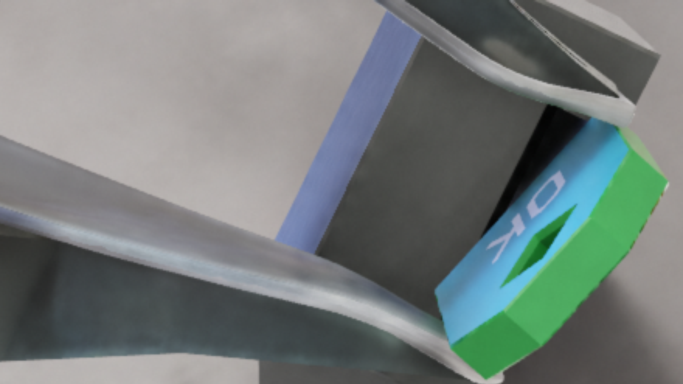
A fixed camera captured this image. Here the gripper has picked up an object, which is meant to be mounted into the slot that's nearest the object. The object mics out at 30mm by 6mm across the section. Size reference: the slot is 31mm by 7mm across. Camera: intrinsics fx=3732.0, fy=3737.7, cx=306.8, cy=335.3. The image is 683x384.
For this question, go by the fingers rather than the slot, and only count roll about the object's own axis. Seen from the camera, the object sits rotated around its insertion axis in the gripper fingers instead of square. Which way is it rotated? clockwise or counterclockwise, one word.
clockwise
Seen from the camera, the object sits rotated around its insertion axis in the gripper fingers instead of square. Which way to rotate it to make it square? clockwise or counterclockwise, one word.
counterclockwise
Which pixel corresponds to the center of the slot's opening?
(517, 223)
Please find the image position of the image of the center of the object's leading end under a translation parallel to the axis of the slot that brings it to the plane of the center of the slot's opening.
(501, 167)
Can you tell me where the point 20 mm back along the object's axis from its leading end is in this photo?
(550, 246)
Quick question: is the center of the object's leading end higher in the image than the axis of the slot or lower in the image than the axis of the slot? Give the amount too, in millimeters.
7 mm higher
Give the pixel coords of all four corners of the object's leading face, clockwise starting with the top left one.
(602, 104), (640, 137), (470, 323), (433, 290)
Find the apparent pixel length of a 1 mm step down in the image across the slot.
7.7
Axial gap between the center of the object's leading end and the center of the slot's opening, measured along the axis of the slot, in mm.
28 mm
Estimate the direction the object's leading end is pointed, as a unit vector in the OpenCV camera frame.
[-0.02, -0.21, 0.98]
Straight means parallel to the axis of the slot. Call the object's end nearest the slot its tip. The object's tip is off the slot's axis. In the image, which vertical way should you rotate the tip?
Up
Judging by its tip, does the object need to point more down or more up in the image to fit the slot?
up
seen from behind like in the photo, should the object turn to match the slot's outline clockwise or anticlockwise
anticlockwise
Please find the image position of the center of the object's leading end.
(536, 214)
